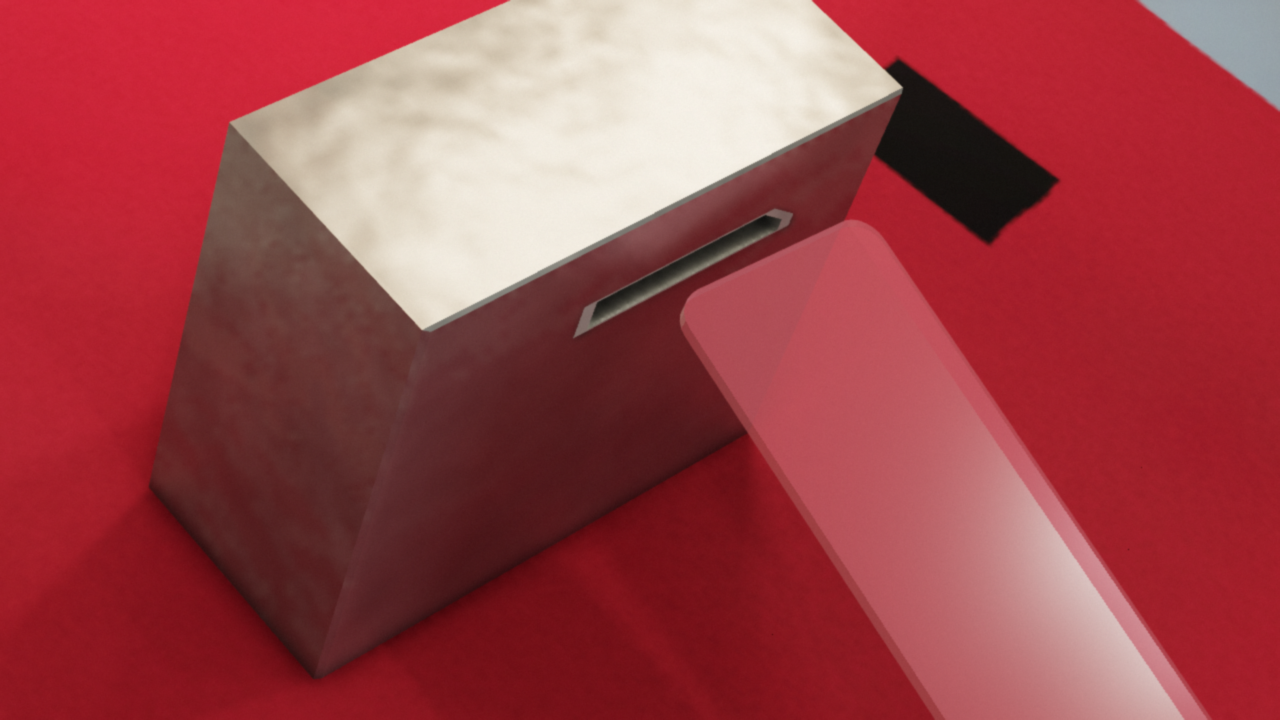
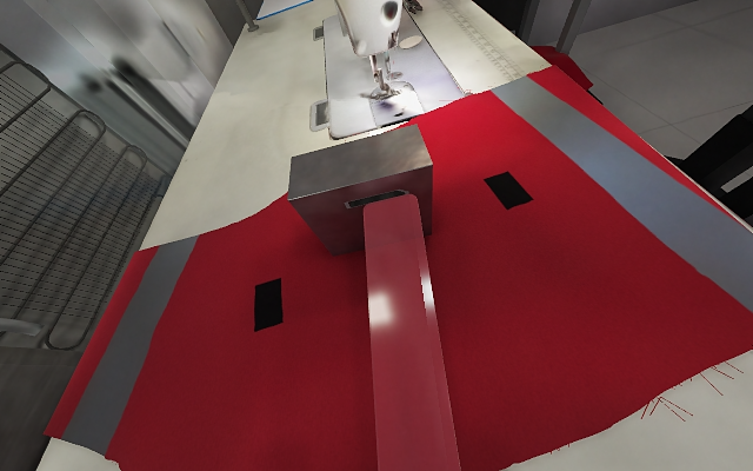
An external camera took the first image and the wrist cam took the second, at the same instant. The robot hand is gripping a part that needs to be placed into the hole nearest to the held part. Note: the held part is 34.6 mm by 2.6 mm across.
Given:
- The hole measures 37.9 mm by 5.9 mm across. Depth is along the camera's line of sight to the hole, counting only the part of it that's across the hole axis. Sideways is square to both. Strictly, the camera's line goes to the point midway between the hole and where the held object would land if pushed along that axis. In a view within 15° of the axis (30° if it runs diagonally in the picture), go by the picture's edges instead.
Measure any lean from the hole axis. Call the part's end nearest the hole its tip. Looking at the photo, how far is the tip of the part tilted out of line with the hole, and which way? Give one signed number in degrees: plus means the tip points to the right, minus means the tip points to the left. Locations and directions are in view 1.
10.7°
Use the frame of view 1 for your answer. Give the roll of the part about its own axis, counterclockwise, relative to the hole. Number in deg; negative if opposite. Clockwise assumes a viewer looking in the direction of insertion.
9.1
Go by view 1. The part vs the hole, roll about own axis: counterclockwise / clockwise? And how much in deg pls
Counterclockwise, 9.1 degrees
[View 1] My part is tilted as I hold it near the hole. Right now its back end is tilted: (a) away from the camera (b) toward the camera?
a
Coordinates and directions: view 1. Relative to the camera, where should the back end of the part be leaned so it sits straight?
Toward the camera
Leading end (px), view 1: [770, 258]
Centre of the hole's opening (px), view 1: [689, 264]
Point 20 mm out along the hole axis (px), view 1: [784, 360]
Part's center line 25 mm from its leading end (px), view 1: [866, 402]
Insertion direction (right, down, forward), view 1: [-0.65, -0.67, 0.35]
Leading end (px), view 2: [389, 199]
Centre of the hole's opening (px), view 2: [376, 198]
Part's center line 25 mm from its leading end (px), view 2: [393, 236]
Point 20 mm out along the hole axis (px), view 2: [381, 222]
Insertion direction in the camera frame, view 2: [-0.14, -0.83, 0.54]
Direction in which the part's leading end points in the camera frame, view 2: [-0.07, -0.93, 0.37]
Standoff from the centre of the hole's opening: 7.2 mm
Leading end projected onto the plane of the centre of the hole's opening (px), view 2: [387, 191]
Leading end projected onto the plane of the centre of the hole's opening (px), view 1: [736, 224]
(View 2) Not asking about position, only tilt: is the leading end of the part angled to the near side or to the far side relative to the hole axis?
Near side
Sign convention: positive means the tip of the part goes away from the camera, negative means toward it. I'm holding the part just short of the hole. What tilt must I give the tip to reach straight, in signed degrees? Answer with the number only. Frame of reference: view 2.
10.2
